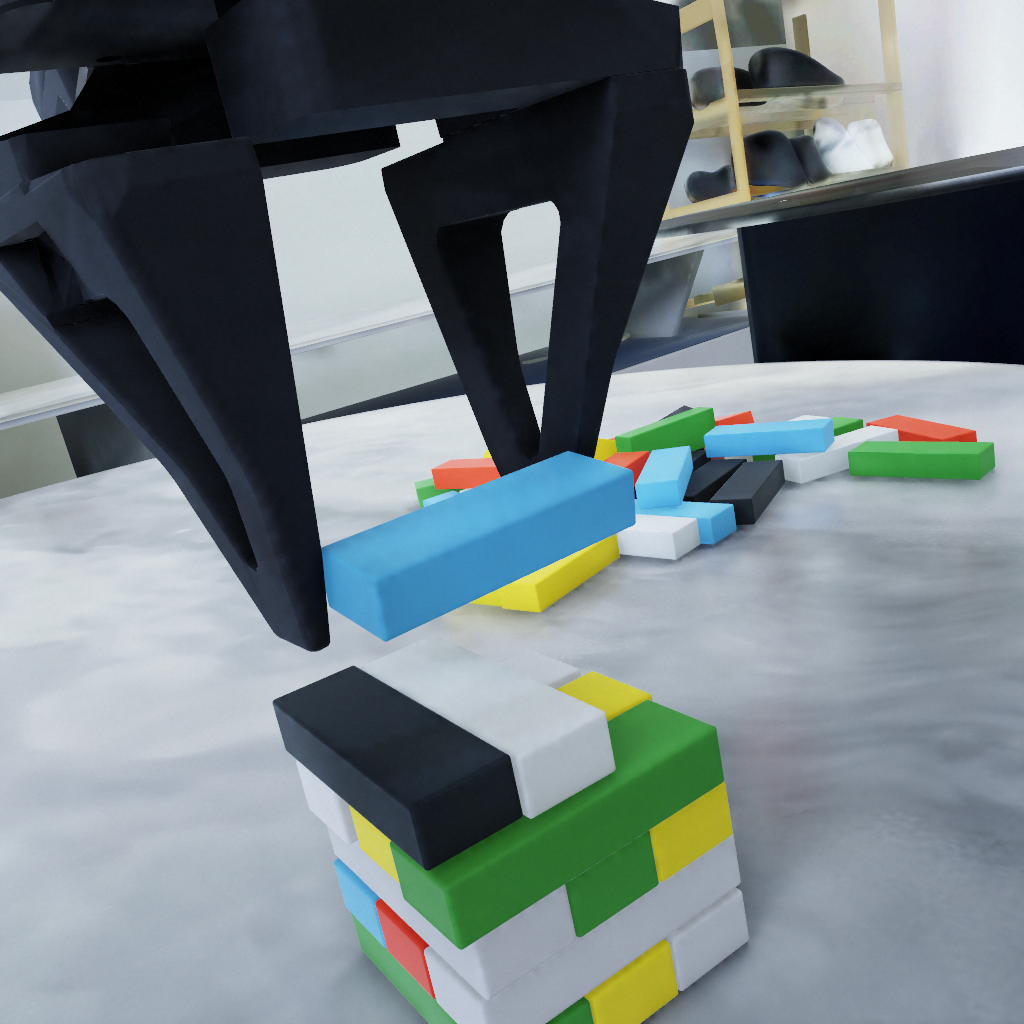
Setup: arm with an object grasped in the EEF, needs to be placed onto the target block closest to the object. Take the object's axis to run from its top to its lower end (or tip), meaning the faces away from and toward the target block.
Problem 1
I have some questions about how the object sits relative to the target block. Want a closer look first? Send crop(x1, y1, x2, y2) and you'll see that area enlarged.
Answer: crop(130, 350, 710, 930)
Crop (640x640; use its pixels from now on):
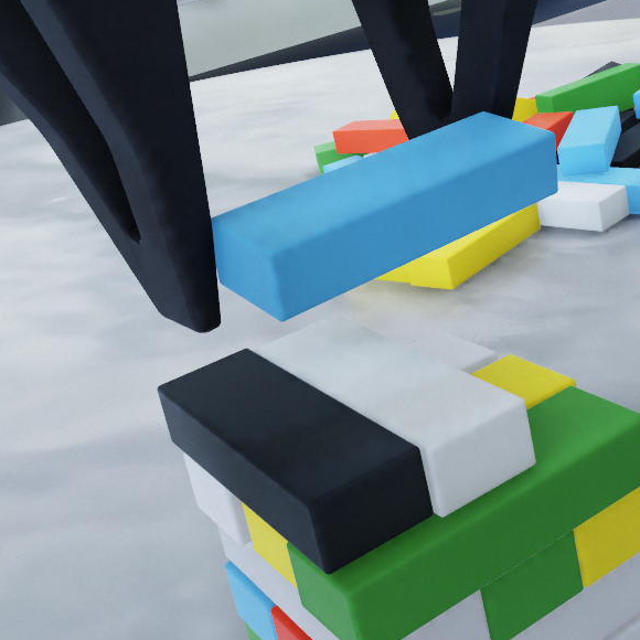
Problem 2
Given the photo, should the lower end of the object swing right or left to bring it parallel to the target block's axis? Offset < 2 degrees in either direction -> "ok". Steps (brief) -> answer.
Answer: Lower end at (397, 236)
10 mm back along its center line: (390, 173)
If it were straight, that would be at (384, 171)
The difference has a component of 5.7 px right
At about 6.98 px/mm, that's 5.7 / 6.98 = 0.8 mm
Its top leans asin(0.8 / 10) = 5° that way, so its lower end points left
So: Right
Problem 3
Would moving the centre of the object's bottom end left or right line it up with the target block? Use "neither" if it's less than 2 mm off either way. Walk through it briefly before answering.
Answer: Lower end at (397, 236), target block at (495, 389)
Gap along the axis ≈ 28.7 mm
Pushed straight on, it lands at (434, 410)
Its miss has a component of 63.8 px left
Scale that way ≈ 6.47 px/mm
Offset = 63.8 / 6.47 = 9.9 mm
So: Right
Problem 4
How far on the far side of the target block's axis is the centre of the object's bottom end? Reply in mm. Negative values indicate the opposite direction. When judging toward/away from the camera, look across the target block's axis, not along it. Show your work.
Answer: Lower end at (397, 236), target block at (495, 389)
Gap along the axis ≈ 28.7 mm
Pushed straight on, it lands at (434, 410)
Its miss has a component of 8.3 px towards the camera
Scale that way ≈ 3.02 px/mm
Offset = 8.3 / 3.02 = 2.7 mm
So: -2.7
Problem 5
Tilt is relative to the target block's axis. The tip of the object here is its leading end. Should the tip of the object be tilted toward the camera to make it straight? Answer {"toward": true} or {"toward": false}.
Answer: {"toward": true}
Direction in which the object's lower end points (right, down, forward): [0.10, 0.91, 0.39]
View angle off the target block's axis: 63 degrees
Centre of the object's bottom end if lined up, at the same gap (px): (462, 217)
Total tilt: 9 degrees
